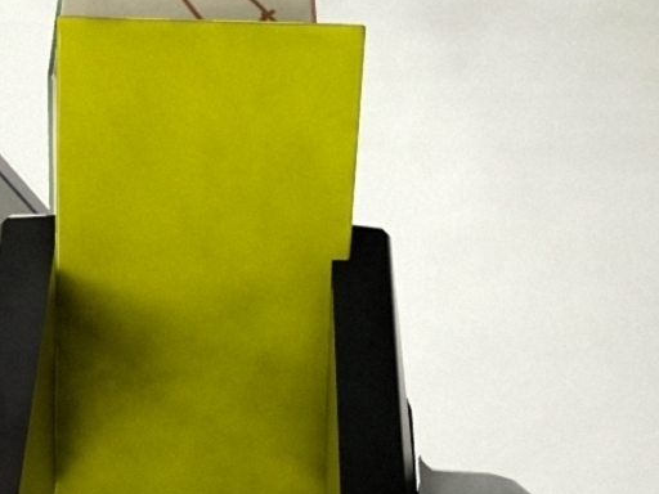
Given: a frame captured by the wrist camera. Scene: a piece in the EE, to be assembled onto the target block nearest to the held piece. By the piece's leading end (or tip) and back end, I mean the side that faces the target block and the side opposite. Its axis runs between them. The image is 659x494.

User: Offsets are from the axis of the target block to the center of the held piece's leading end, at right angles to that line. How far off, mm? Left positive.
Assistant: -3.3 mm
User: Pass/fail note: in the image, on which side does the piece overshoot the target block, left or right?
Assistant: Right
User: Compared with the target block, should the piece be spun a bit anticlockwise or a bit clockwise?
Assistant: clockwise
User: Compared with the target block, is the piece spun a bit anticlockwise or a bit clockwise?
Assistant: anticlockwise
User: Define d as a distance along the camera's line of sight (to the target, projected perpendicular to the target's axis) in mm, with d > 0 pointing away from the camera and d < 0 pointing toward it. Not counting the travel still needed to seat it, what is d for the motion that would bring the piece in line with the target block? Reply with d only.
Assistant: 2.2
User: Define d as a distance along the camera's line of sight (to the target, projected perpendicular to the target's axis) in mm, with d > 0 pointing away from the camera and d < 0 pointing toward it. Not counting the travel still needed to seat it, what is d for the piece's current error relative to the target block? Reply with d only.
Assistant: -2.2
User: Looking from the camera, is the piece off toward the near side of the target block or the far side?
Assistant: Near side
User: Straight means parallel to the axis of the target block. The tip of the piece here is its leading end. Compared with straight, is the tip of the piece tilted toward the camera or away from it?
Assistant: The tip is tilted 10° away from the camera.
